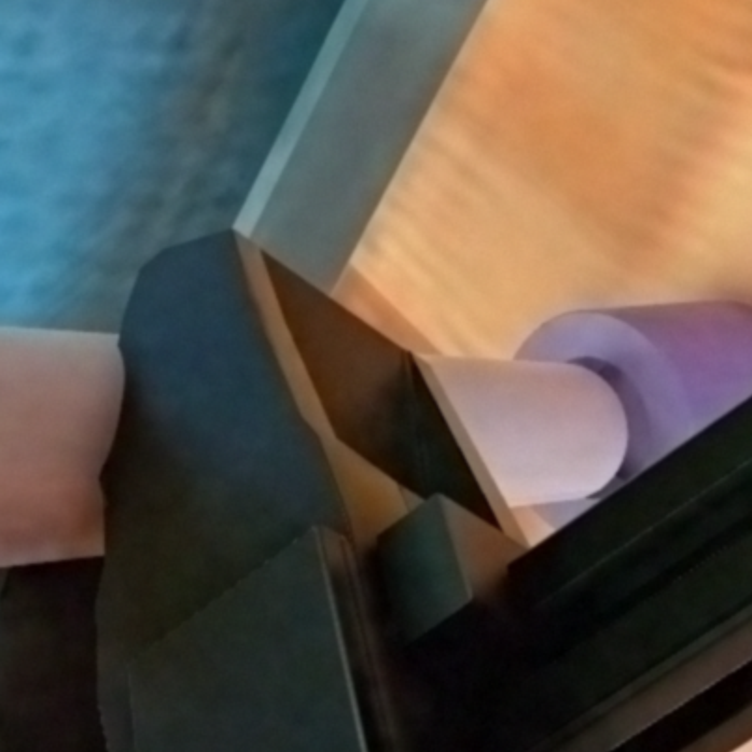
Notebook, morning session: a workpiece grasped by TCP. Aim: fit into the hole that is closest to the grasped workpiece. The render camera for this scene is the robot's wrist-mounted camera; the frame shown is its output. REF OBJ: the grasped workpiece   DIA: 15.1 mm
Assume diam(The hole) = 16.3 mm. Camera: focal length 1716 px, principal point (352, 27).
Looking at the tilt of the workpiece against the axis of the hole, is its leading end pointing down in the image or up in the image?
down
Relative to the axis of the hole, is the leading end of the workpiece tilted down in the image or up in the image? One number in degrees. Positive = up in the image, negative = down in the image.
-2.9
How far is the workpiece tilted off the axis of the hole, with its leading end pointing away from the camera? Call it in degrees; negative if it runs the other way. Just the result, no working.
14.3
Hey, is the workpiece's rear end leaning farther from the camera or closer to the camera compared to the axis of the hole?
closer
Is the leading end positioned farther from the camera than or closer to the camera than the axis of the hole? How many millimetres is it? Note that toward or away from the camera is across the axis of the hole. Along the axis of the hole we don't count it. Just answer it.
closer, 0.3 mm
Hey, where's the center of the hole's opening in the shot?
(589, 427)
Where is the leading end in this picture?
(565, 431)
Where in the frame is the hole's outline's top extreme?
(576, 357)
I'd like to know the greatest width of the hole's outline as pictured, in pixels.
144 px
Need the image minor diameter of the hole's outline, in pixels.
114 px
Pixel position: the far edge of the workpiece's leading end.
(505, 440)
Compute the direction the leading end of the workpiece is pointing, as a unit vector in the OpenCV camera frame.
[0.48, 0.19, 0.86]
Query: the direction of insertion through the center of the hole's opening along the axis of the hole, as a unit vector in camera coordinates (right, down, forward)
[0.67, 0.08, 0.74]
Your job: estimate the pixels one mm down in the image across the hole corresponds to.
8.8
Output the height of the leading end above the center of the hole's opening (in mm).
5.3 mm
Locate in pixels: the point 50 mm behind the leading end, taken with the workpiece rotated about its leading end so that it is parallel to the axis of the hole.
(254, 482)
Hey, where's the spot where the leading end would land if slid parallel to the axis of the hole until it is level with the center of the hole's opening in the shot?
(591, 426)
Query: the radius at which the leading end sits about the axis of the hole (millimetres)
0.3 mm
